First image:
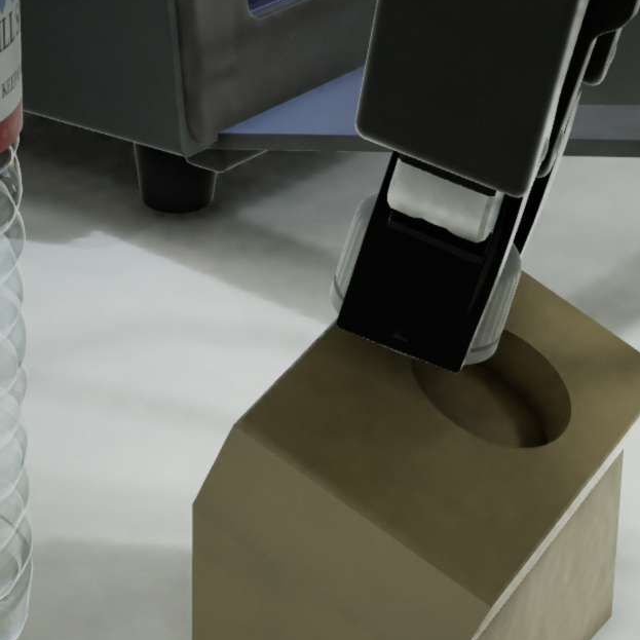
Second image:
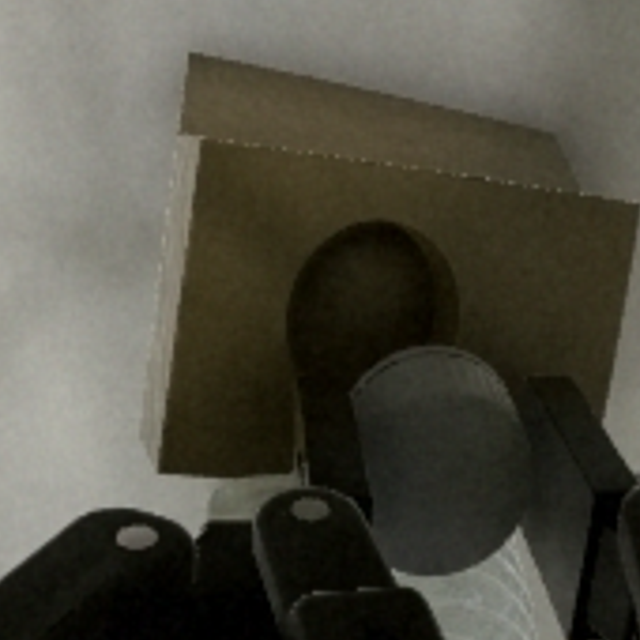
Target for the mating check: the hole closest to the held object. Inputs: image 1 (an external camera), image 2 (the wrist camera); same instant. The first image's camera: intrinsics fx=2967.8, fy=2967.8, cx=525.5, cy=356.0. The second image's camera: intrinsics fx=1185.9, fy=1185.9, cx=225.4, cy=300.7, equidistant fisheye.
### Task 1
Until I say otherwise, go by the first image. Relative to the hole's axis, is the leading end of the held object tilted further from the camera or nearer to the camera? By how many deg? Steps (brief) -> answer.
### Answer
Leading end at (413, 317)
10 mm back along its center line: (431, 266)
If it were straight, that would be at (436, 277)
The difference has a component of 8.5 px further from the camera
At about 3.88 px/mm, that's 8.5 / 3.88 = 2.2 mm
Its rear end leans asin(2.2 / 10) = 13° that way, so its leading end points nearer to the camera
=> Nearer, 13 deg
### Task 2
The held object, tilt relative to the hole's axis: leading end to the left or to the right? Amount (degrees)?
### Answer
Right, 9 deg
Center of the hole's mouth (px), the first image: (491, 381)
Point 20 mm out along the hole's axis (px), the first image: (537, 302)
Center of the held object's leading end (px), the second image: (426, 437)
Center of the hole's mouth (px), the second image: (374, 319)
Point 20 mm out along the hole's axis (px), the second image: (421, 345)
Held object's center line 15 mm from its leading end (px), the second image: (440, 483)
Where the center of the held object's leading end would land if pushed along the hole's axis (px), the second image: (406, 422)
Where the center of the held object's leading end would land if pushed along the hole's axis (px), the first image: (394, 351)
